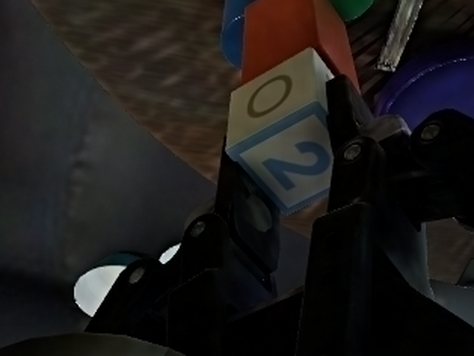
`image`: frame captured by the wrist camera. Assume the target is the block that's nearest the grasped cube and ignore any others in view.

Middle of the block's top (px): [303, 98]
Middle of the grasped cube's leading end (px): [296, 102]
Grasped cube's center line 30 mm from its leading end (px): [299, 162]
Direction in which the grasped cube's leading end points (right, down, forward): [-0.05, -0.56, 0.82]
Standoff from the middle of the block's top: 2 mm
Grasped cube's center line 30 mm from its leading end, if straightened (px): [301, 161]
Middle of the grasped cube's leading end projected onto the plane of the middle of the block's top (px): [296, 98]
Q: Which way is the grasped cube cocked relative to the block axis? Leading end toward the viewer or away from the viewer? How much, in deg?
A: 0°
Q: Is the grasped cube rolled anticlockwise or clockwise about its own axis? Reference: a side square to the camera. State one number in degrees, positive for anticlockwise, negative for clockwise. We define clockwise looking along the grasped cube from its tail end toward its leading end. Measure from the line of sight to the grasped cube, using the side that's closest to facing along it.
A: +30
